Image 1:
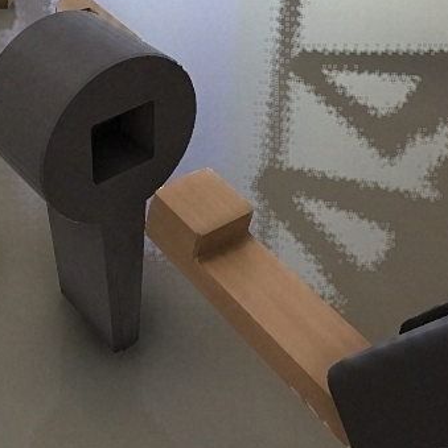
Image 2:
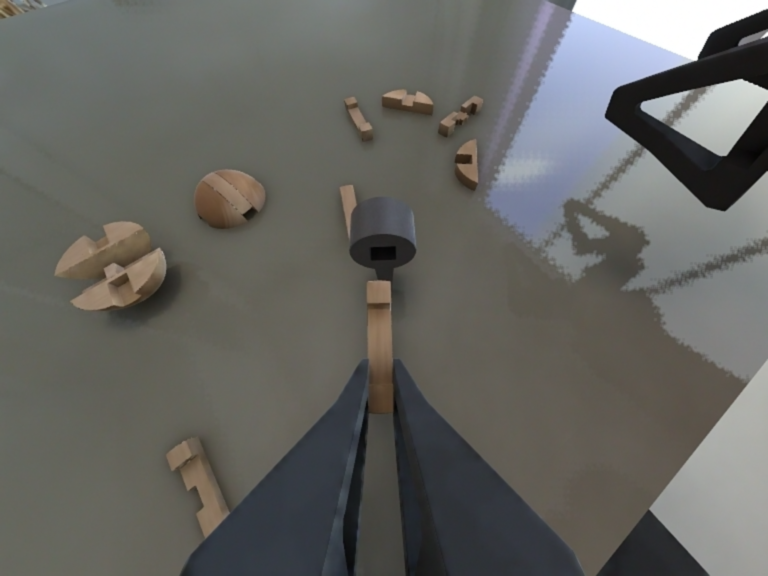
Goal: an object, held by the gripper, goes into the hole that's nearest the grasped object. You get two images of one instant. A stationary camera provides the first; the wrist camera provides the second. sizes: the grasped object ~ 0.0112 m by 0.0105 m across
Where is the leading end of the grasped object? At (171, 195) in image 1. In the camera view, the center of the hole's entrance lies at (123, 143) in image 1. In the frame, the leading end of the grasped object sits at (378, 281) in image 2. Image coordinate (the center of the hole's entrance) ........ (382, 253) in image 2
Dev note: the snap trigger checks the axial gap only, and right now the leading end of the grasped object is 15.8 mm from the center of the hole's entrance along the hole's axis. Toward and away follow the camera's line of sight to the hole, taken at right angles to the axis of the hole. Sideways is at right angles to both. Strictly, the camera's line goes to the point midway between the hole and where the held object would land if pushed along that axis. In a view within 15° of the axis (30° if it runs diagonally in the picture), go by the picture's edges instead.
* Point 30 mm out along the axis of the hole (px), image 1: (248, 239)
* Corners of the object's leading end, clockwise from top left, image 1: (148, 184), (203, 160), (192, 206), (139, 231)
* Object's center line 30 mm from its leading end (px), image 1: (318, 337)
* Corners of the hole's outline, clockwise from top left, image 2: (368, 247), (396, 246), (396, 259), (370, 260)
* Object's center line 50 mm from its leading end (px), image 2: (381, 392)
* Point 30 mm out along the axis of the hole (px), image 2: (384, 309)
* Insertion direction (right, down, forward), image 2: [-0.02, -0.91, 0.41]
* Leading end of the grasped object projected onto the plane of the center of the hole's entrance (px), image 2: (378, 254)
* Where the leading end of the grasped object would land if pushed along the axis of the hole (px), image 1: (112, 148)

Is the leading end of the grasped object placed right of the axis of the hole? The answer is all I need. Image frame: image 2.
No

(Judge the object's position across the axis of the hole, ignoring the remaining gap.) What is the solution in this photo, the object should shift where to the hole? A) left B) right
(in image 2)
B

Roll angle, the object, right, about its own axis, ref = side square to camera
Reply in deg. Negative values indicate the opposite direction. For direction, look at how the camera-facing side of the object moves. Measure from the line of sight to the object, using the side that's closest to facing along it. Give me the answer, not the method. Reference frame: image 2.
0

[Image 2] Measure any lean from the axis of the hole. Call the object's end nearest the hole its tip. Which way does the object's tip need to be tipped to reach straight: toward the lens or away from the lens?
Away from the lens, by 8°.
